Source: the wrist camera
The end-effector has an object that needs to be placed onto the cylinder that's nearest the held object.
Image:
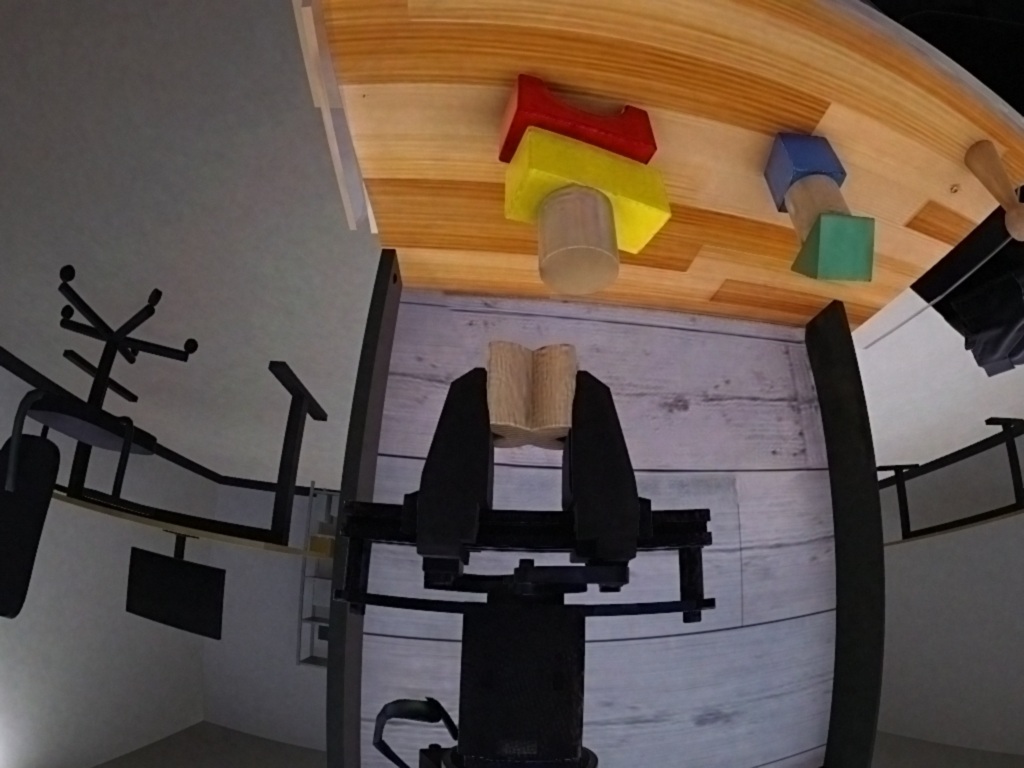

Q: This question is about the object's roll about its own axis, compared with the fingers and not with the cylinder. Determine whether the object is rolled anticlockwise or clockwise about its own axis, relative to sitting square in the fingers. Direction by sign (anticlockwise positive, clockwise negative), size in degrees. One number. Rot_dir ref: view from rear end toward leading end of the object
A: 0

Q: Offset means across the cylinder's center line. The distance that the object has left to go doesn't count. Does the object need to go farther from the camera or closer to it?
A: Farther from the camera, by 3.5 mm.

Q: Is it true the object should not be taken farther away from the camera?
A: No

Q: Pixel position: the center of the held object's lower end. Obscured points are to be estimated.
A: [531, 360]

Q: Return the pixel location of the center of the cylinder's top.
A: [579, 272]

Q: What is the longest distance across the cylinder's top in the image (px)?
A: 82 px

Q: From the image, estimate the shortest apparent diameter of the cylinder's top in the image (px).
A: 48 px

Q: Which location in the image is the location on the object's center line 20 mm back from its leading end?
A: [529, 423]

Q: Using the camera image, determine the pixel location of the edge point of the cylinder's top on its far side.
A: [578, 295]

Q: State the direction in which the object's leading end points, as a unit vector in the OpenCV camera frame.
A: [0.04, -0.92, 0.38]

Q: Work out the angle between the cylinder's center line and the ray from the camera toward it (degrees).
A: 54°

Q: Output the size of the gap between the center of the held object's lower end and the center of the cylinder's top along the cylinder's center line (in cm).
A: 3.57 cm

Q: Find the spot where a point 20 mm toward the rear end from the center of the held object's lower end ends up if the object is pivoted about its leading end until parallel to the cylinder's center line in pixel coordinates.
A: [530, 422]

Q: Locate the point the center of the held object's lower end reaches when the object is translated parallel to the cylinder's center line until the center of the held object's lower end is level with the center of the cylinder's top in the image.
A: [532, 267]
